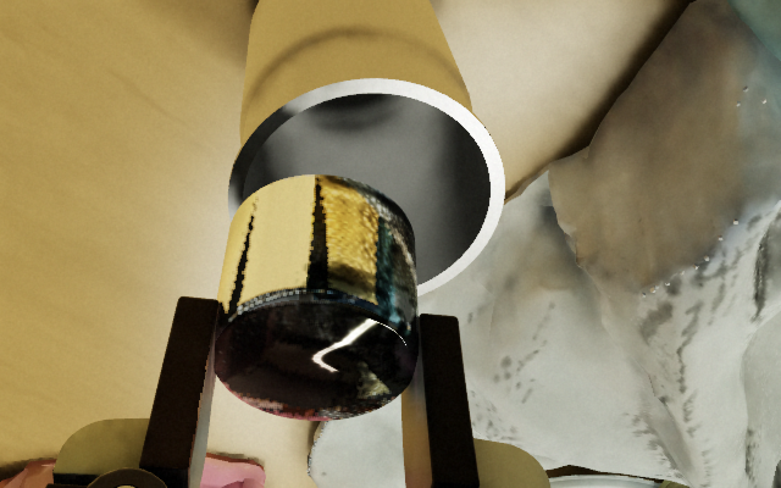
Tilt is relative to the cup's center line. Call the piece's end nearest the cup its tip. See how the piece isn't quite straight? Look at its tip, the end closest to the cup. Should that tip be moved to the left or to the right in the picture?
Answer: Left

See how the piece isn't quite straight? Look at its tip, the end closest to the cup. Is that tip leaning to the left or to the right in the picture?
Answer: Right

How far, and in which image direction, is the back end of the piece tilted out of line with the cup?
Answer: 6° to the left

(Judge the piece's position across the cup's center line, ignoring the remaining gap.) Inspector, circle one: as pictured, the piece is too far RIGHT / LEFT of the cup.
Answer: Left

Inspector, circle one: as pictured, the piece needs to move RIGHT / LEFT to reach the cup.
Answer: Right

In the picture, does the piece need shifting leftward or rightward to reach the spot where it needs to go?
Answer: It needs shifting rightward.

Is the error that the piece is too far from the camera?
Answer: Yes

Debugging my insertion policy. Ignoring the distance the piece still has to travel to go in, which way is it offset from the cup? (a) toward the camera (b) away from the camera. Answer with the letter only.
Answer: b

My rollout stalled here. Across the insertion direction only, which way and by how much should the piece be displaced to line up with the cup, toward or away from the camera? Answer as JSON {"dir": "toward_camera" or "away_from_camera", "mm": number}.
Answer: {"dir": "toward_camera", "mm": 2.3}

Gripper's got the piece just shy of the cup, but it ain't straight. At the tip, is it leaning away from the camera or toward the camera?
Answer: Toward

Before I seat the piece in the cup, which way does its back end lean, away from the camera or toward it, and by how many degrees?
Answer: Away from the camera, by 8 degrees.
